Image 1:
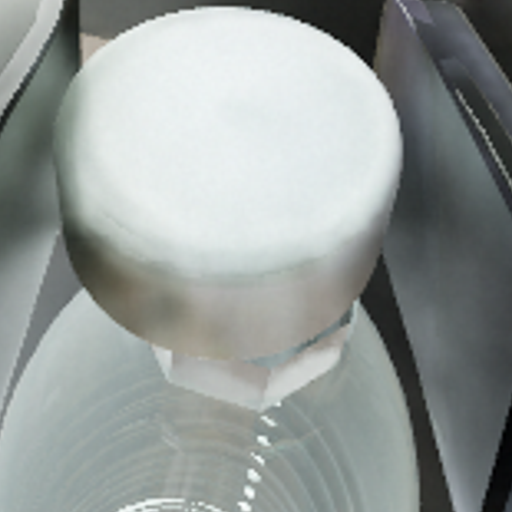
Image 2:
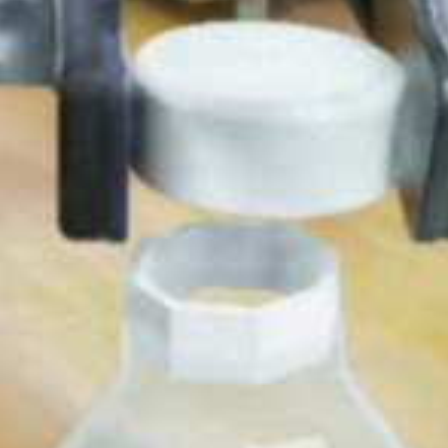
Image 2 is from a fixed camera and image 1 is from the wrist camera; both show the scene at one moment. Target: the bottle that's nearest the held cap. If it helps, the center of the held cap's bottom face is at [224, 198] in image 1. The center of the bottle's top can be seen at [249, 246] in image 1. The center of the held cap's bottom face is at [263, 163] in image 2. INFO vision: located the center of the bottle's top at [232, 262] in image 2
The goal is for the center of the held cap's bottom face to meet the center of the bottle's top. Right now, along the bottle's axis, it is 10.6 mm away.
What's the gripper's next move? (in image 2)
Swing the held cap's back end 3° to the left, pivoting on its leading end. Shift the held cap 3.5 mm to the left and 2.7 mm toward the viewer. Then push it straight on.
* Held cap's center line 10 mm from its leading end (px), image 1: [228, 125]
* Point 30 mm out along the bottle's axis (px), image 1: [292, 27]
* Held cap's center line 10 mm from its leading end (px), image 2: [269, 76]
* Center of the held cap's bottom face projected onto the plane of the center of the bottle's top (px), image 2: [263, 251]
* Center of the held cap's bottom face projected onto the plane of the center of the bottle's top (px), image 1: [213, 265]
